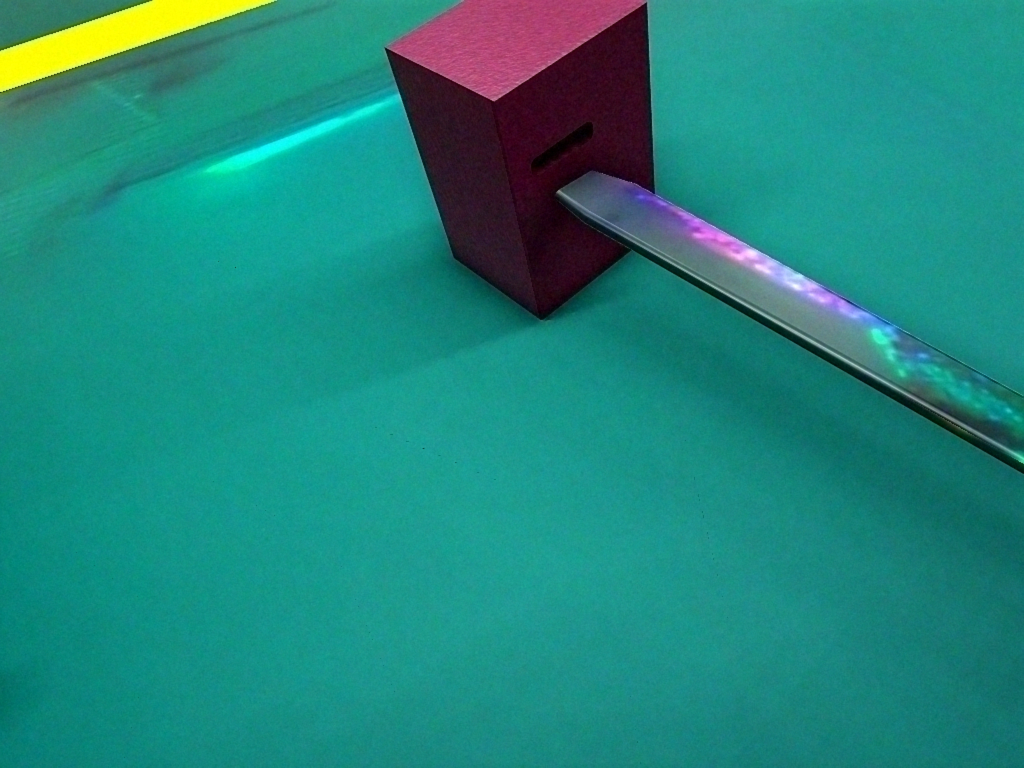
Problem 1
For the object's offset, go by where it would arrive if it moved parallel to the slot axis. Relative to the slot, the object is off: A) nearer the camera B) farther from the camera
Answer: B
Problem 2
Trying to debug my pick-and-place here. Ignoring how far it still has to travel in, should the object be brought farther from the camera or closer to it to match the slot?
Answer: Closer
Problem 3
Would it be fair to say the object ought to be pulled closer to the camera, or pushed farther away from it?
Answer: pulled
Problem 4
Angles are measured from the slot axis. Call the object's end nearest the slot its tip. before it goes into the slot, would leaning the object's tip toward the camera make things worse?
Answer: yes
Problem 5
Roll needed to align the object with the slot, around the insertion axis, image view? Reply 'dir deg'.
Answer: ccw 10
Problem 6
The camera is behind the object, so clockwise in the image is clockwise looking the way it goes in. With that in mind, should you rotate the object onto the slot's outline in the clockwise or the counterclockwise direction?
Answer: Rotate it in the counterclockwise direction.
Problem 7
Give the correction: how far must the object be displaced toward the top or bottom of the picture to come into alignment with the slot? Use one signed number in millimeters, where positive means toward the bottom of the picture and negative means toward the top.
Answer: -4.2 mm
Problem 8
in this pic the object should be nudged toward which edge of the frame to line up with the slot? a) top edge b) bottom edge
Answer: a
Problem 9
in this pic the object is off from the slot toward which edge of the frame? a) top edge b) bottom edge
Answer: b
